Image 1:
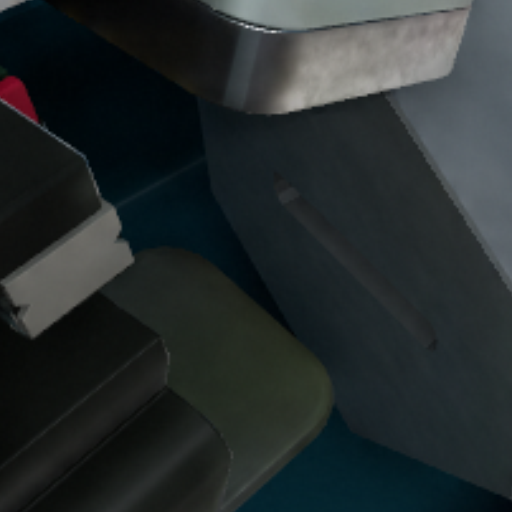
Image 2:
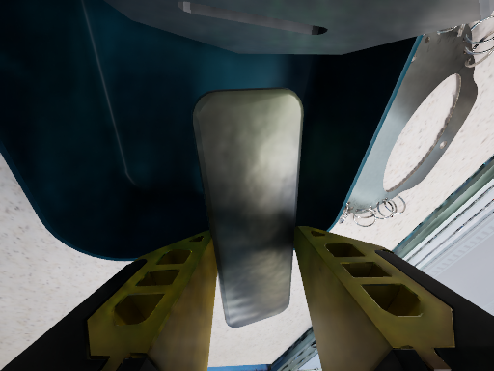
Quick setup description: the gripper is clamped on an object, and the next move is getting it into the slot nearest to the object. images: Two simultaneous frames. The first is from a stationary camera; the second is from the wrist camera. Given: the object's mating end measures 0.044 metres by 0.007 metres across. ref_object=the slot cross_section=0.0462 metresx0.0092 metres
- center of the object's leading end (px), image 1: (264, 314)
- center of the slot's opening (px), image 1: (352, 260)
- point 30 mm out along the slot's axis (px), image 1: (208, 352)
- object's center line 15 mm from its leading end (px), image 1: (196, 366)
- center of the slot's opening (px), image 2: (256, 20)
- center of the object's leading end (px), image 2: (249, 88)
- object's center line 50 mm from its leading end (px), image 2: (253, 207)
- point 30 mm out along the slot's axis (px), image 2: (246, 121)
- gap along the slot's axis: 19 mm
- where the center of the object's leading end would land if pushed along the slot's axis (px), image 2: (255, 19)
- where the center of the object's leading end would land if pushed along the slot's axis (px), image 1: (351, 258)

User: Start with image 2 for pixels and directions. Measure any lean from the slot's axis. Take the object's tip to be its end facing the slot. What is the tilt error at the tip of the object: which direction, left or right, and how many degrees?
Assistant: Left, 9.0°

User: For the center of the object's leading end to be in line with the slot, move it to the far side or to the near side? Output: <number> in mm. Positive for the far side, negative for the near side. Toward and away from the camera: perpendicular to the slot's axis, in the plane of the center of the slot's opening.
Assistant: 0

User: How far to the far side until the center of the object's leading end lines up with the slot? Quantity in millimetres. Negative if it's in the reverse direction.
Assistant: 0

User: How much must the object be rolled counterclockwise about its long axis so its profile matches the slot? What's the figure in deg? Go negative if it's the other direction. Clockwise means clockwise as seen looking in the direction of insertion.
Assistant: 8.3

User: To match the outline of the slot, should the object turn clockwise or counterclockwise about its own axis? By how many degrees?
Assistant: counterclockwise, 8.3°

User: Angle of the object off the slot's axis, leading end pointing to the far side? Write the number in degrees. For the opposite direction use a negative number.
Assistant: 4.5

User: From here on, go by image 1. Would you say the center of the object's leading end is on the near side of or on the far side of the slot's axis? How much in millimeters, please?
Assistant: 0 mm
